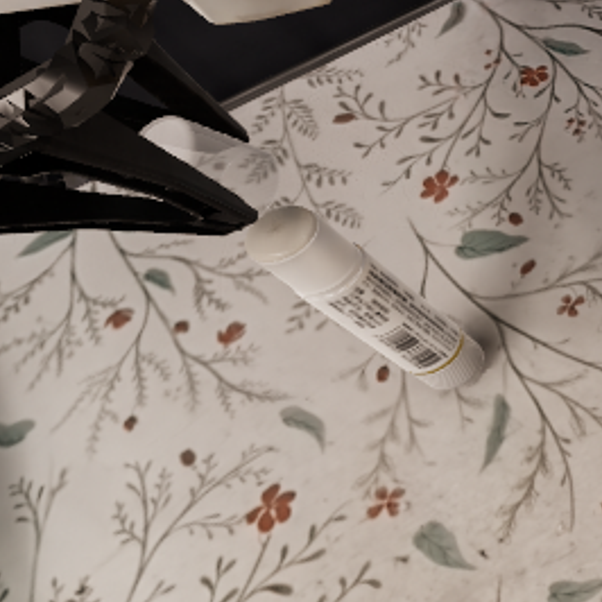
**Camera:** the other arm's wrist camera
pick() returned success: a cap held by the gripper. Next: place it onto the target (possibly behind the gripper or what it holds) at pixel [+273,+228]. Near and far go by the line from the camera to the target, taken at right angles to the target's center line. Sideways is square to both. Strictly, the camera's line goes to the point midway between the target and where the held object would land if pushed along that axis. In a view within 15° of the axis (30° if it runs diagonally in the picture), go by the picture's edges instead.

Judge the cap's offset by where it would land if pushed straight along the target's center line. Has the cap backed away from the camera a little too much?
Yes

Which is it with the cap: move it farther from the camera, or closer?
Move it closer to the camera, 7.0 mm.

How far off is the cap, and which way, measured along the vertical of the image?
5.4 mm toward the top

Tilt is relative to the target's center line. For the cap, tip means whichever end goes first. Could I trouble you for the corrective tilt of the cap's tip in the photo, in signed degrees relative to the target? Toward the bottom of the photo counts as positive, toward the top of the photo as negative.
+20°
